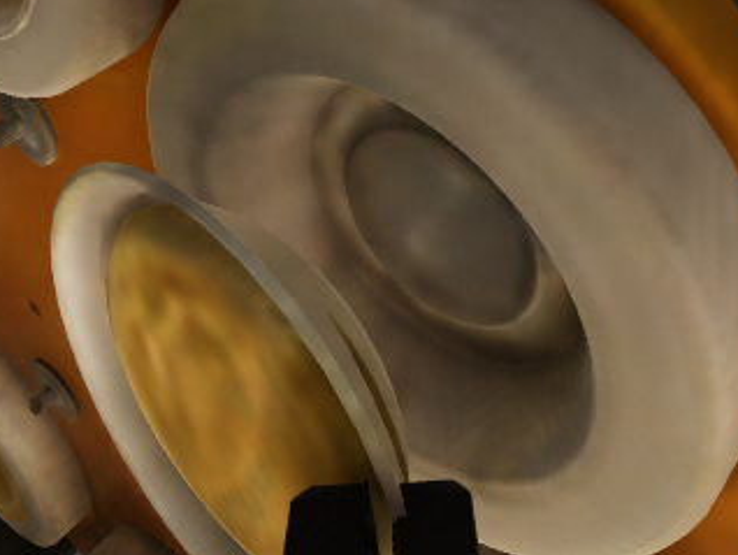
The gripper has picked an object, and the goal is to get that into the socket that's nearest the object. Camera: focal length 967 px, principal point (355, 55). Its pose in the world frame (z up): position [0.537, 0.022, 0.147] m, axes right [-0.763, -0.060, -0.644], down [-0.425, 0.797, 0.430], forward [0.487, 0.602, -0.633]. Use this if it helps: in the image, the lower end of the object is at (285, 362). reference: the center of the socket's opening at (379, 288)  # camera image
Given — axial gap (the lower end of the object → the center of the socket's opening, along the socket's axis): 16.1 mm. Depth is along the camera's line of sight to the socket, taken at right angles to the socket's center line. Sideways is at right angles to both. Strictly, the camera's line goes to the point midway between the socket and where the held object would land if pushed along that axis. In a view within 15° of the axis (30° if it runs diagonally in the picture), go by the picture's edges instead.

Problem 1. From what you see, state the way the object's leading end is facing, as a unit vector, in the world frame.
[-0.07, 0.06, -1.00]
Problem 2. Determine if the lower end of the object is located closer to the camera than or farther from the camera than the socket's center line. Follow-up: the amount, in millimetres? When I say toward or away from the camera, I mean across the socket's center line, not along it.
6.2 mm farther
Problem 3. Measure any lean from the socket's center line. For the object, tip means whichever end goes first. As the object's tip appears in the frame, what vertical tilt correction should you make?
Tip tilted up
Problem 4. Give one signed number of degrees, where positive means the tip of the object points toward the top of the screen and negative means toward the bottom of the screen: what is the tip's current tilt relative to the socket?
-5
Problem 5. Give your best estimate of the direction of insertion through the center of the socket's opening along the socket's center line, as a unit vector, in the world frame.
[0.00, 0.00, -1.00]
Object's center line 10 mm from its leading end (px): (230, 402)
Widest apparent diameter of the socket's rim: 490 px
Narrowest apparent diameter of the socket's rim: 259 px
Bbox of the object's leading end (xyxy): [179, 205, 414, 516]
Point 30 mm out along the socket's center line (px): (232, 424)
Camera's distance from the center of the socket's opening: 14.8 cm
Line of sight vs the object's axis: 63°
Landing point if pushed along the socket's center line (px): (357, 296)
